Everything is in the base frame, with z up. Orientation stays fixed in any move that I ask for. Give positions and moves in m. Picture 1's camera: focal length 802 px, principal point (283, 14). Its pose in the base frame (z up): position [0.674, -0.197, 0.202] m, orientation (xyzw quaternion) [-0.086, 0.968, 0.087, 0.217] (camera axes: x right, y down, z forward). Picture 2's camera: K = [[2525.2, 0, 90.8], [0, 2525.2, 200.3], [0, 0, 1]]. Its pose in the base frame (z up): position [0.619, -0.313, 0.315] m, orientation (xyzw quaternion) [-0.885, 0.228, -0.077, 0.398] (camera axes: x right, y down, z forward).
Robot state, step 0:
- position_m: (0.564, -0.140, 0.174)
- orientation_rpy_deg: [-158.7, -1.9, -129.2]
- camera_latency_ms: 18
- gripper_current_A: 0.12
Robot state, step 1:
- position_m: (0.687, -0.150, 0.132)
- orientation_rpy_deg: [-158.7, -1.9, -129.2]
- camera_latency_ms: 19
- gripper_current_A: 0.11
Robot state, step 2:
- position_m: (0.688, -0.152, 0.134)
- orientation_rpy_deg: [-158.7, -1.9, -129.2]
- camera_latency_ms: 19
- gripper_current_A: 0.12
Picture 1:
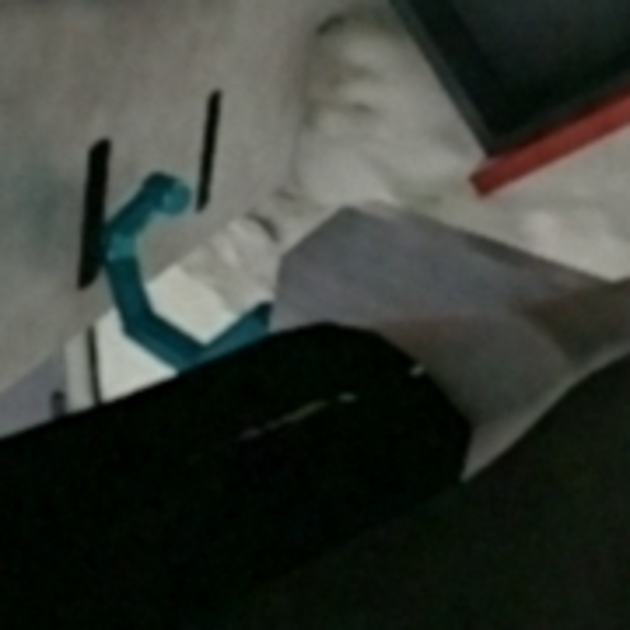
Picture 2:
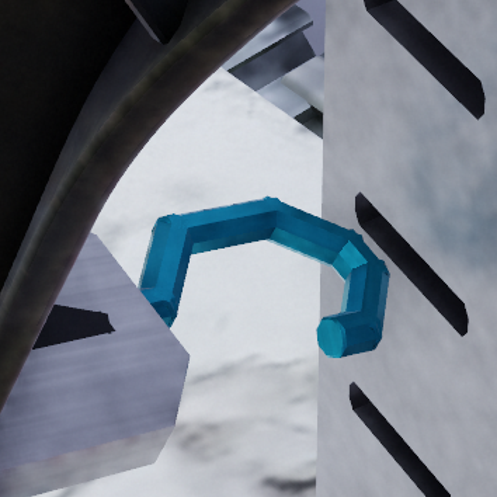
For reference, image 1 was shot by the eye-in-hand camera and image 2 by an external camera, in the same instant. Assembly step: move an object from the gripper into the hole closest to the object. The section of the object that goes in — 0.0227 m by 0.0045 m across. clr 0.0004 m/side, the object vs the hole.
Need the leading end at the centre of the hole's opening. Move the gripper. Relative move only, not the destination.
(0.005, -0.001, -0.001)
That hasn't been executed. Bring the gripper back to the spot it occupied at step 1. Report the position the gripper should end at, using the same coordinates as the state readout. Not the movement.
(0.687, -0.150, 0.132)
